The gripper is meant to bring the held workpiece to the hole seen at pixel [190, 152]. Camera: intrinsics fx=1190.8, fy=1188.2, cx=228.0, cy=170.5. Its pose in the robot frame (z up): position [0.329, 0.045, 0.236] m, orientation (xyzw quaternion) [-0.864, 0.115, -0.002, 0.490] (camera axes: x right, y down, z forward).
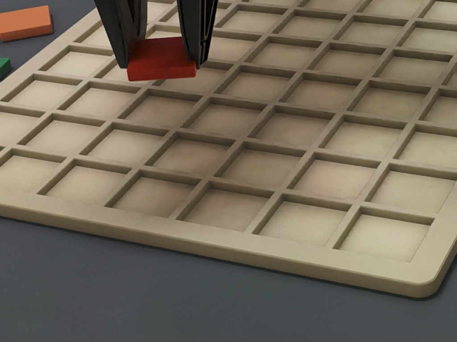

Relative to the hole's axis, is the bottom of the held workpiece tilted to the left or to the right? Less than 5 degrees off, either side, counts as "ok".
ok
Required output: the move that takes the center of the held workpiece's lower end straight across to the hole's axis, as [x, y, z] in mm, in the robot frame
[3.2, -11.0, 0.0]
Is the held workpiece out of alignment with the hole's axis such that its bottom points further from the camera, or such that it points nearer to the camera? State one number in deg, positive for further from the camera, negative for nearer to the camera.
1.5
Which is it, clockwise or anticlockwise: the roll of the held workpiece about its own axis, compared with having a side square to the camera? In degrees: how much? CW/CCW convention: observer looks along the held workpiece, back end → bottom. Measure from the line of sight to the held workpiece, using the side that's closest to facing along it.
clockwise, 10.8 degrees
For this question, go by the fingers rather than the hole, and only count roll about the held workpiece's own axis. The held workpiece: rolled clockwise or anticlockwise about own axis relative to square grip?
anticlockwise
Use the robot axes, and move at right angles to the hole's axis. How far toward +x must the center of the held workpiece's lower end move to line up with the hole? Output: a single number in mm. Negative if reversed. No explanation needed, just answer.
3
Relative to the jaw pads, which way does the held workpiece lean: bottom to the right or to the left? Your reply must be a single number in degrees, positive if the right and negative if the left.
0.1
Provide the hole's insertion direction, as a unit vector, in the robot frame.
[0.00, 0.00, -1.00]
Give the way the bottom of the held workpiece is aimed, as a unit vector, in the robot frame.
[0.01, 0.03, -1.00]
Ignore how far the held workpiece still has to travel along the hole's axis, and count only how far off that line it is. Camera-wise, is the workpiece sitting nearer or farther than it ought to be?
farther
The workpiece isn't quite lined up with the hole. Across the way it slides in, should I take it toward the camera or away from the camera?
toward
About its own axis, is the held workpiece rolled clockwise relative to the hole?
no
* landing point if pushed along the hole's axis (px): [177, 140]
